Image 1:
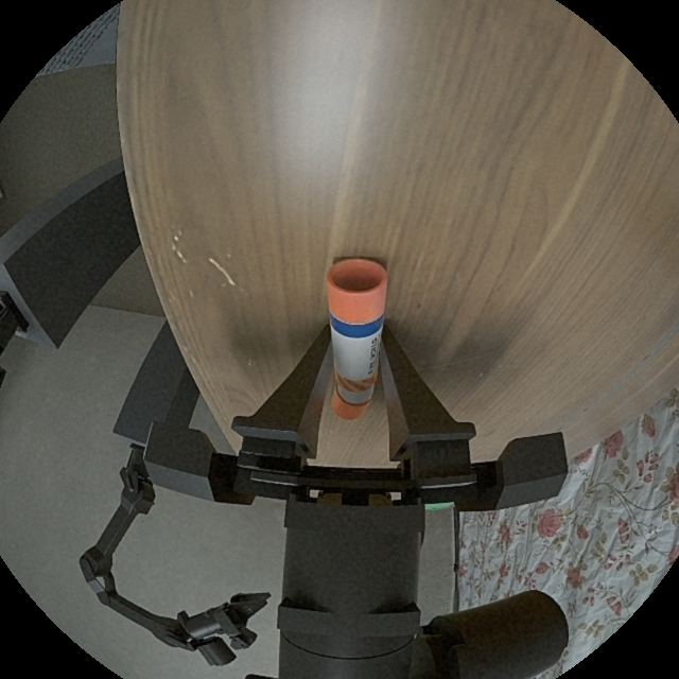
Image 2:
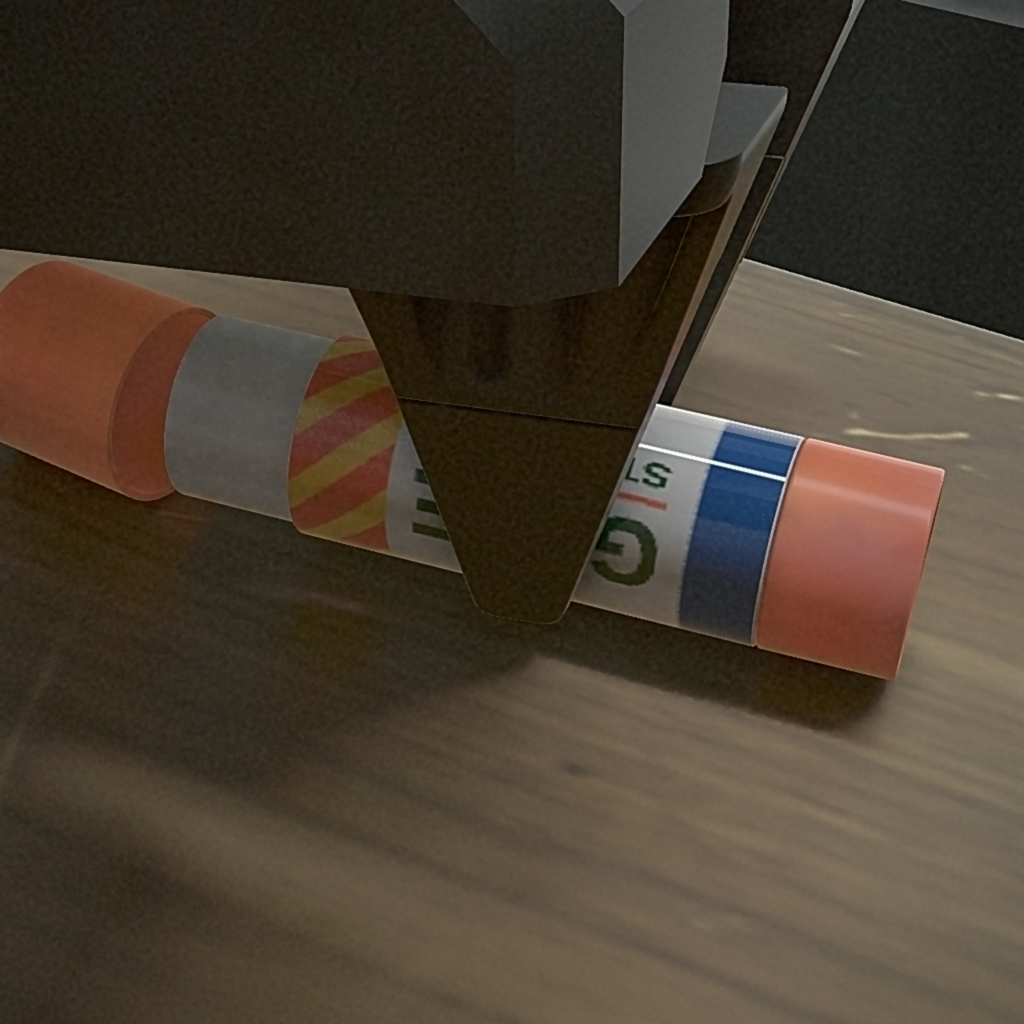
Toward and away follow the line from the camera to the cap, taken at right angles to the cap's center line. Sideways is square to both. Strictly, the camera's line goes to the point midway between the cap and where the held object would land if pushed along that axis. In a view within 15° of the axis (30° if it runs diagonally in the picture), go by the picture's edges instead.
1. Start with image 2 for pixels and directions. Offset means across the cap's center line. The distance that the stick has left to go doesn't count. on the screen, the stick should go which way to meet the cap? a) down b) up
a
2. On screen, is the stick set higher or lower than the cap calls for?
higher
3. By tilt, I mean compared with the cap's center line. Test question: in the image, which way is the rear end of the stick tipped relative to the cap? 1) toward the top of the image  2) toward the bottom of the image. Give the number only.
1
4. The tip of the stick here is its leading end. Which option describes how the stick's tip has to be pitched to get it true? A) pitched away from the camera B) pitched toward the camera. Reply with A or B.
A
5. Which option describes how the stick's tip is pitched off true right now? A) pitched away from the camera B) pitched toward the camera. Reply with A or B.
B
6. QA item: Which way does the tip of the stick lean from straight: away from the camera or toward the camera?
The tip leans 10° toward the camera.
